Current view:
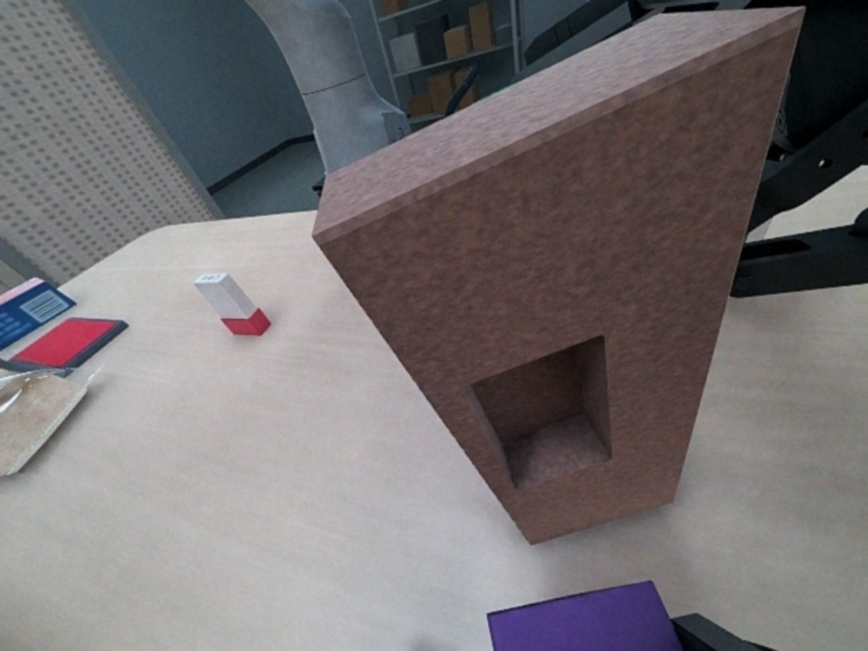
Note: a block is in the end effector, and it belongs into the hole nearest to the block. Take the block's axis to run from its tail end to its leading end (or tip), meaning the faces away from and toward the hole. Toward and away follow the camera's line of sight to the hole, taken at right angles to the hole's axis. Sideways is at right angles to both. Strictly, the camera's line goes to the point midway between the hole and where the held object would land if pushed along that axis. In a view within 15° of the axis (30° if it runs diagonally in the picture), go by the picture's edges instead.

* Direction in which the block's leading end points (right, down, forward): [-0.16, -0.75, 0.64]
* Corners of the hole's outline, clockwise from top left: (457, 388), (604, 333), (612, 459), (516, 490)

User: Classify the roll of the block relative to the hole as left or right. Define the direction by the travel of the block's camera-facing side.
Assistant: Right
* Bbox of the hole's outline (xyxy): [457, 333, 612, 490]
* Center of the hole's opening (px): (550, 430)

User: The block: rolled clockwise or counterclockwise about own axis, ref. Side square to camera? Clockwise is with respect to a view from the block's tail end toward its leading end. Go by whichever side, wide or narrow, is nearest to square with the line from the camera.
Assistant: Clockwise

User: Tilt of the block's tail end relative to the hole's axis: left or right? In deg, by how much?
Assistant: 3° left

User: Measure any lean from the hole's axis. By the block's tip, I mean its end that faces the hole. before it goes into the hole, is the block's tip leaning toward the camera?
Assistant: yes

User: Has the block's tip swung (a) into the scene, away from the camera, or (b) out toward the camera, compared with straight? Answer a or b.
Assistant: b
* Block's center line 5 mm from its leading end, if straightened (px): (555, 626)

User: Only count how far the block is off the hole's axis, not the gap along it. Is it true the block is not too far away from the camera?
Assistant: No
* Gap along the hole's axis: 31.4 mm
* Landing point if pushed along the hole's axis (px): (508, 480)

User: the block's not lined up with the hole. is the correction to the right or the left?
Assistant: to the right

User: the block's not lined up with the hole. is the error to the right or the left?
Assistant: to the left
